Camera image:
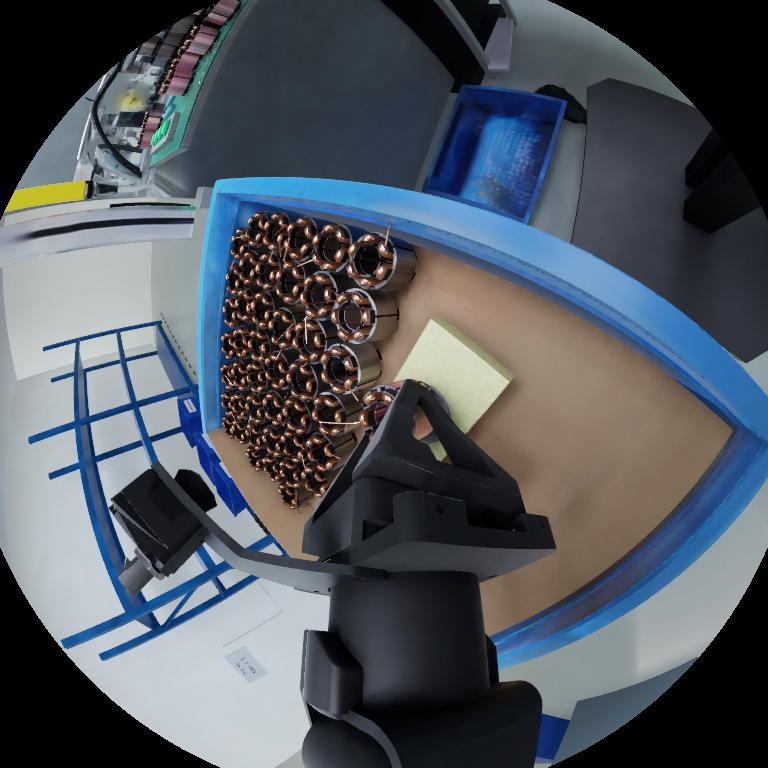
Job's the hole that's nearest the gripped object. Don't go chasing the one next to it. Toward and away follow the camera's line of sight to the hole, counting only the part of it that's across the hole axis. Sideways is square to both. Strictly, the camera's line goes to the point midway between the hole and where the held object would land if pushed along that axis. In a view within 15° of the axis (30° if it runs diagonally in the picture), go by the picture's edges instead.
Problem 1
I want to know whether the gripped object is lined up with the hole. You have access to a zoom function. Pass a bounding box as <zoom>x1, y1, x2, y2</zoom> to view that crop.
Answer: <zoom>350, 330, 490, 470</zoom>
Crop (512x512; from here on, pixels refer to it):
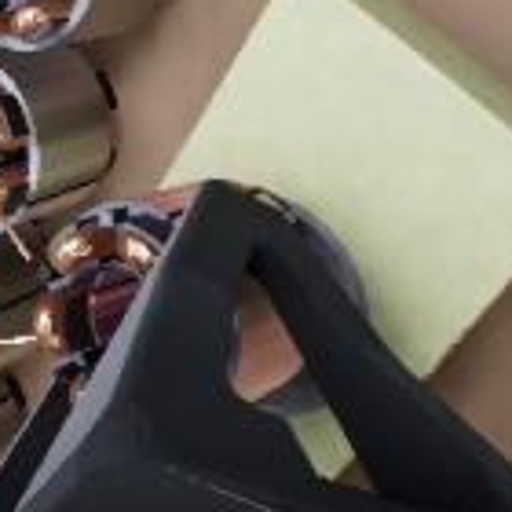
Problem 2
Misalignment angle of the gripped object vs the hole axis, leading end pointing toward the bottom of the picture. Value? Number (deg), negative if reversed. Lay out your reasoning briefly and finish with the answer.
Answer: Leading end at (241, 282)
30 mm back along its center line: (129, 325)
If it were straight, that would be at (141, 343)
The difference has a component of 21.2 px toward the top of the picture
At about 6.67 px/mm, that's 21.2 / 6.67 = 3.2 mm
Its rear end leans asin(3.2 / 30) = 6° that way, so its leading end points toward the bottom of the picture
Answer: +6
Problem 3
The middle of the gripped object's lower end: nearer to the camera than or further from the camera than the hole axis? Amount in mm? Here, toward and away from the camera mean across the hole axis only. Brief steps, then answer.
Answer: Leading end at (241, 282), hole at (259, 307)
Gap along the axis ≈ 7.2 mm
Pushed straight in, it lands at (261, 269)
Its miss has a component of 22.0 px nearer to the camera
Scale that way ≈ 4.6 px/mm
Offset = 22.0 / 4.6 = 4.8 mm
Answer: Nearer, 4.8 mm
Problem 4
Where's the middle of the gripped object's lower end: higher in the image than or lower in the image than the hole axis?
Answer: Higher
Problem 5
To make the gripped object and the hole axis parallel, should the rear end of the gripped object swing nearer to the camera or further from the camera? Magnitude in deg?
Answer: Nearer, 1°
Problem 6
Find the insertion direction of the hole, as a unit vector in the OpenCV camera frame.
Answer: [0.58, -0.24, 0.78]
